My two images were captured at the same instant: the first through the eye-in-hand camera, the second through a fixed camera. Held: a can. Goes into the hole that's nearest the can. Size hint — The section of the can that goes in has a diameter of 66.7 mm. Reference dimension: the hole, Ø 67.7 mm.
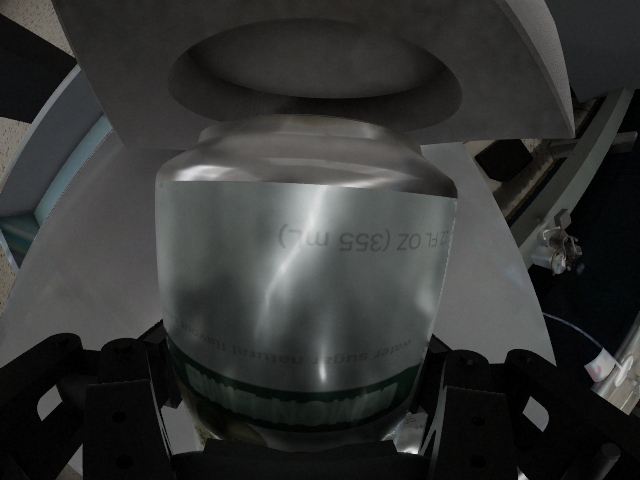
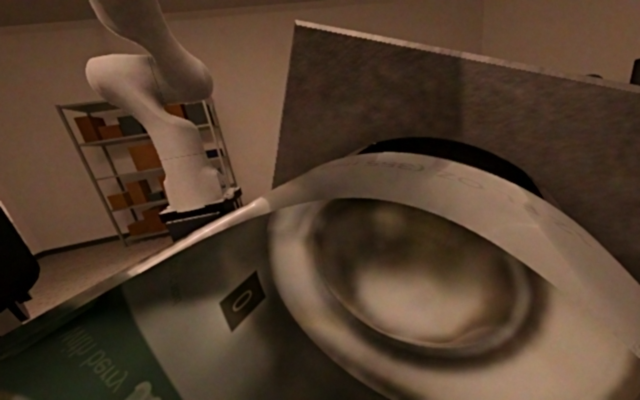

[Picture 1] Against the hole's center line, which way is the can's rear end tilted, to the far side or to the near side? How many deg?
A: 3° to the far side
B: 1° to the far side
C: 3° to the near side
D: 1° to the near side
A
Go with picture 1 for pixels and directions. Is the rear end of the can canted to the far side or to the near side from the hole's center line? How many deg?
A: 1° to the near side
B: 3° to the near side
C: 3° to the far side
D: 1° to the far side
C
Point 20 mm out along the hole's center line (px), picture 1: (307, 184)
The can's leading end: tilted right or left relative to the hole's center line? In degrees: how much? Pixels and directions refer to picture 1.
1° right
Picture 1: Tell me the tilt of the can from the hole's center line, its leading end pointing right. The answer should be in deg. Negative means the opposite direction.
+1
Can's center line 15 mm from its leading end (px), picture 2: (377, 324)
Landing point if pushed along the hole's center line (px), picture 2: (401, 256)
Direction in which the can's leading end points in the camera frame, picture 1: [0.07, -0.98, -0.19]
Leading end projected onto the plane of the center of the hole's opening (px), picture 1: (312, 101)
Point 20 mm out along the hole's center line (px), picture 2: (384, 309)
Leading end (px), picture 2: (394, 274)
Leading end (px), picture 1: (310, 137)
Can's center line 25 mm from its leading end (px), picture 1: (302, 243)
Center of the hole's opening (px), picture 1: (313, 102)
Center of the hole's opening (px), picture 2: (402, 257)
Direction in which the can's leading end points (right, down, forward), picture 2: [0.51, -0.37, 0.77]
